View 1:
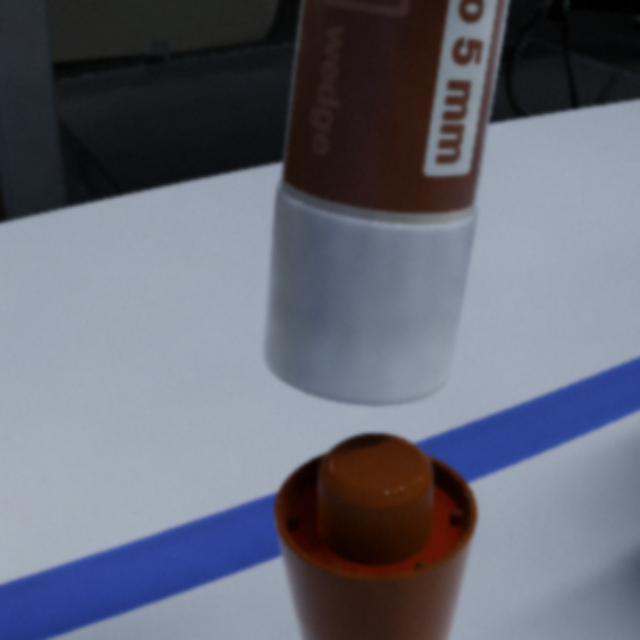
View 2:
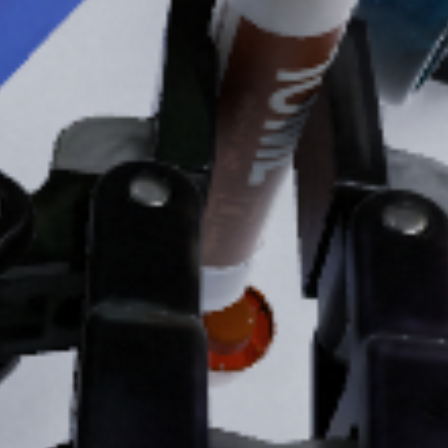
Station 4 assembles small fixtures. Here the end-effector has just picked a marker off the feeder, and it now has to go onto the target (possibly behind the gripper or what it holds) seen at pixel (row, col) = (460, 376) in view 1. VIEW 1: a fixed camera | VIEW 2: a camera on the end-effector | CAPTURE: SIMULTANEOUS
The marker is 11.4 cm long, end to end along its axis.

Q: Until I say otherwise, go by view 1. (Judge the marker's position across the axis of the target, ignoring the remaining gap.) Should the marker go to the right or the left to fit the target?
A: It should go to the right.
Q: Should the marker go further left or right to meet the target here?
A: right
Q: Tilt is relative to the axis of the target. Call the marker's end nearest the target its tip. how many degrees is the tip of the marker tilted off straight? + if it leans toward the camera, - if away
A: +7°
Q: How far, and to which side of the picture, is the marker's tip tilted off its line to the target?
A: 7° to the left
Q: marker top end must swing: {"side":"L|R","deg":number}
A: {"side":"L","deg":7}
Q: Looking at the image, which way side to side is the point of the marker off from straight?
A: Left
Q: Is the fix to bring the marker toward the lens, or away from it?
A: Toward the lens, 9.4 mm.
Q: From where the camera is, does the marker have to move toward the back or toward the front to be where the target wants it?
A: front
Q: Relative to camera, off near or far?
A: Far
